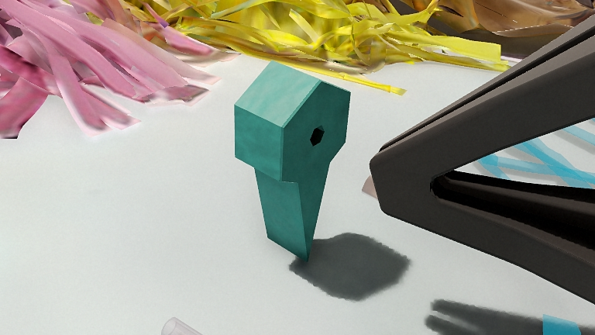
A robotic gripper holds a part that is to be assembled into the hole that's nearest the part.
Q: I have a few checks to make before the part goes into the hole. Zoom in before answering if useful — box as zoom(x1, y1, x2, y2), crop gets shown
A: zoom(280, 90, 410, 220)
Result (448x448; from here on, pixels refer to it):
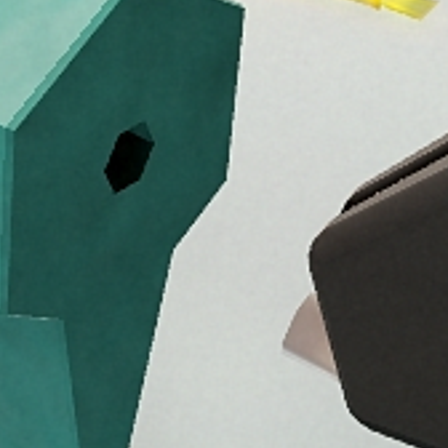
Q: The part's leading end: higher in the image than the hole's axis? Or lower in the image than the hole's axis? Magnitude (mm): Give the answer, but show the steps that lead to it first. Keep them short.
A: Leading end at (295, 322), hole at (129, 157)
Gap along the axis ≈ 16.3 mm
Pushed straight in, it lands at (120, 235)
Its miss has a component of 74.3 px down in the image
Scale that way ≈ 13.31 px/mm
Offset = 74.3 / 13.31 = 5.6 mm
Answer: lower, 5.6 mm
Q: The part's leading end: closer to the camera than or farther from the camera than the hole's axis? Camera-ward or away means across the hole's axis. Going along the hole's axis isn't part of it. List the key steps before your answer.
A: Leading end at (295, 322), hole at (129, 157)
Gap along the axis ≈ 16.3 mm
Pushed straight in, it lands at (120, 235)
Its miss has a component of 26.3 px farther from the camera
Scale that way ≈ 6.82 px/mm
Offset = 26.3 / 6.82 = 3.9 mm
Answer: farther
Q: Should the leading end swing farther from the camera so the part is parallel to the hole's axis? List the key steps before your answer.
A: If it were straight, the part would be seen about 65° from end-on
It's seen about 82° from end-on
Its tail end leans 82 - 65 = 17° farther from the camera, so its leading end points closer to the camera
Answer: yes
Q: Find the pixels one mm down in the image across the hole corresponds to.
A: 13.5
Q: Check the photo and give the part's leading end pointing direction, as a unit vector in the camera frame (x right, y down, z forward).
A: [-0.86, -0.44, 0.25]
